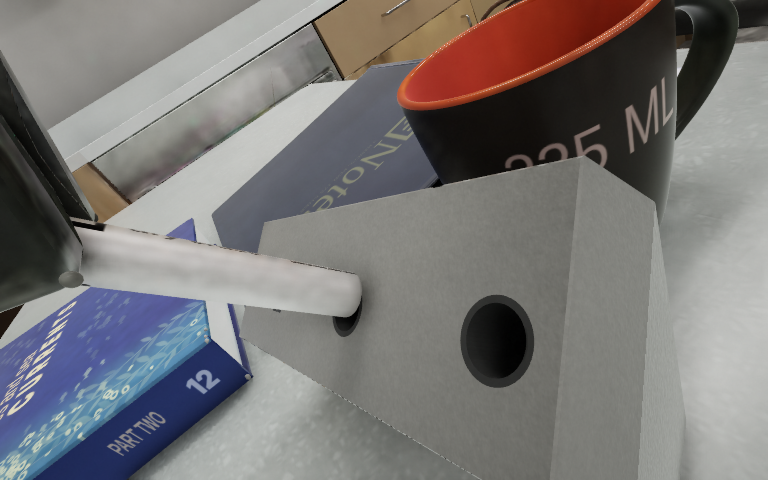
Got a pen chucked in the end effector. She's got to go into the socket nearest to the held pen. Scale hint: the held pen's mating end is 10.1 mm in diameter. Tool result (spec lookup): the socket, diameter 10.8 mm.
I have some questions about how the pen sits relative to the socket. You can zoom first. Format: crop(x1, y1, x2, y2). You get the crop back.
crop(160, 160, 440, 440)
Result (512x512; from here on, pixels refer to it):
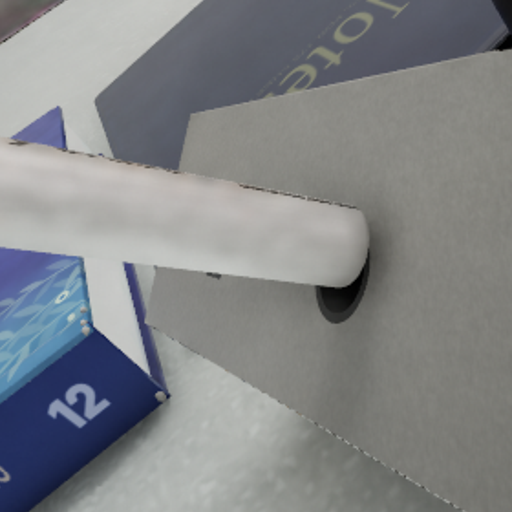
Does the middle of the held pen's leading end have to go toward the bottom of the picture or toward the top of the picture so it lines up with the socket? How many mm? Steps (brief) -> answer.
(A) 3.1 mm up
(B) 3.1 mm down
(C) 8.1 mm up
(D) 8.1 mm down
Leading end at (349, 246), socket at (341, 270)
Gap along the axis ≈ 2.0 mm
Pushed straight in, it lands at (363, 249)
Its miss has a component of 24.8 px toward the top of the picture
Scale that way ≈ 7.98 px/mm
Offset = 24.8 / 7.98 = 3.1 mm
Answer: B
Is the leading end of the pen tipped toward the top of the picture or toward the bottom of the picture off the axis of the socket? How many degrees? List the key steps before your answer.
Leading end at (349, 246)
30 mm back along its center line: (96, 206)
If it were straight, that would be at (97, 201)
The difference has a component of 4.8 px toward the bottom of the picture
At about 10.09 px/mm, that's 4.8 / 10.09 = 0.5 mm
Its back end leans asin(0.5 / 30) = 1° that way, so its leading end points toward the top of the picture
Answer: 1° up
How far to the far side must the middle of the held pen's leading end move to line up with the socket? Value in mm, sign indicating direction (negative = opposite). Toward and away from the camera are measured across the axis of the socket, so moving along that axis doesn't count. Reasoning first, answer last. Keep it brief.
Leading end at (349, 246), socket at (341, 270)
Gap along the axis ≈ 2.0 mm
Pushed straight in, it lands at (363, 249)
Its miss has a component of 17.8 px to the near side
Scale that way ≈ 4.09 px/mm
Offset = 17.8 / 4.09 = 4.4 mm
Answer: 4.4
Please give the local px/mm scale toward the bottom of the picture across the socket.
7.9
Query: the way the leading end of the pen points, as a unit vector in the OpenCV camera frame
[0.80, 0.21, 0.56]
